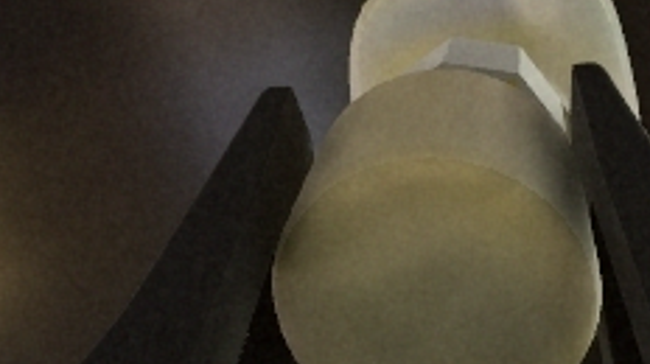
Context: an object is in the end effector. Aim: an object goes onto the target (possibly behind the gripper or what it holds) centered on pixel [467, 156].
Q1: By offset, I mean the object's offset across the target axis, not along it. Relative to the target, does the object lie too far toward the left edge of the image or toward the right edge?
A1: It lies too far toward the left edge.

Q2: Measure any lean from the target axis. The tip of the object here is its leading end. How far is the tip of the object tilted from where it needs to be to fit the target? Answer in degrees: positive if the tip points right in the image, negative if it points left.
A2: -3°

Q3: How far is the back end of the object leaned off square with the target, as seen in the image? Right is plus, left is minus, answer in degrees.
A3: 3°

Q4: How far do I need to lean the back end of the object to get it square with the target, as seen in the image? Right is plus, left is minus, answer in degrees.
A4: -3°

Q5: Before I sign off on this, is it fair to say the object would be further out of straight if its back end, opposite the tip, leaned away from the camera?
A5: Yes

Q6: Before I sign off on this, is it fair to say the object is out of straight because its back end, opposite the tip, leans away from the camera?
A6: Yes
